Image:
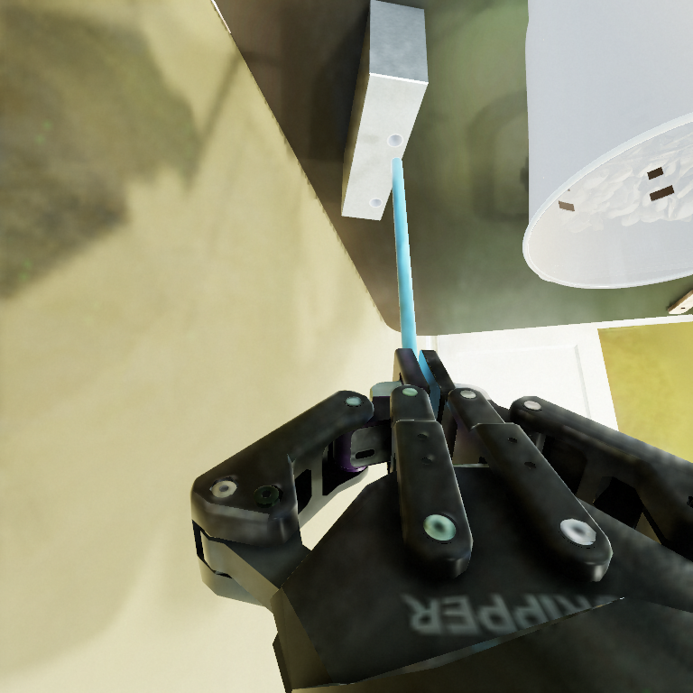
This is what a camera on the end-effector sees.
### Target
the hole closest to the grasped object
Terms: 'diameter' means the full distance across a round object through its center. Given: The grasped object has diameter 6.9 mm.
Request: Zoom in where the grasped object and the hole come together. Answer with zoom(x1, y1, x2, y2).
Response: zoom(340, 120, 450, 230)
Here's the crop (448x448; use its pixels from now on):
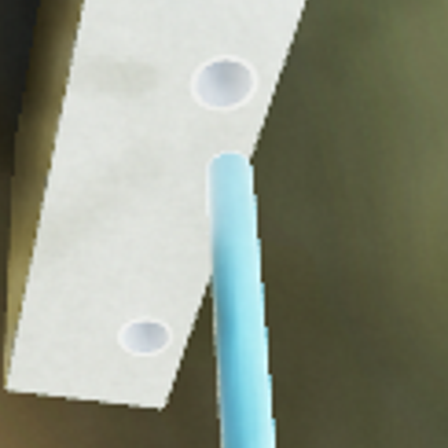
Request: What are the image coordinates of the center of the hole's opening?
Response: (224, 83)
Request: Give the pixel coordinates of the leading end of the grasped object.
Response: (228, 168)
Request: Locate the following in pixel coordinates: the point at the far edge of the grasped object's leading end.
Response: (228, 188)
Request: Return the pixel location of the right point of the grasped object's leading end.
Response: (251, 166)
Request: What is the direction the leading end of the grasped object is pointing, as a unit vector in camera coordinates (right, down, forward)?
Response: [0.01, -0.88, 0.47]
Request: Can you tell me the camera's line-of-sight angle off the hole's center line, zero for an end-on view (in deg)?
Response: 42
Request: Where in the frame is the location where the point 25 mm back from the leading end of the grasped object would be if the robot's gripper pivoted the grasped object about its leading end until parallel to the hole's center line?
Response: (230, 302)
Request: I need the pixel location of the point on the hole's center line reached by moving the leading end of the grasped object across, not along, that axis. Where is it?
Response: (225, 167)
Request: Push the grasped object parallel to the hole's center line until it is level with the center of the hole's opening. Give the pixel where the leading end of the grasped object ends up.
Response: (226, 84)
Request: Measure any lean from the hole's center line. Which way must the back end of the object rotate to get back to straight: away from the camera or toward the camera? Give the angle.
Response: Away from the camera, 7°
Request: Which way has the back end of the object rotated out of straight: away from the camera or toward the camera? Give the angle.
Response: Toward the camera, 7°
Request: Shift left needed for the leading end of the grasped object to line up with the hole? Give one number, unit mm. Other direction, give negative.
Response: 0
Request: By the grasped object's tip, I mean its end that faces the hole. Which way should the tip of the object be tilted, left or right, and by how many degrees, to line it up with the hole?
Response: Right, 2 degrees
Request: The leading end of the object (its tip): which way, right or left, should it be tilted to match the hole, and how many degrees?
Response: Right, 2°
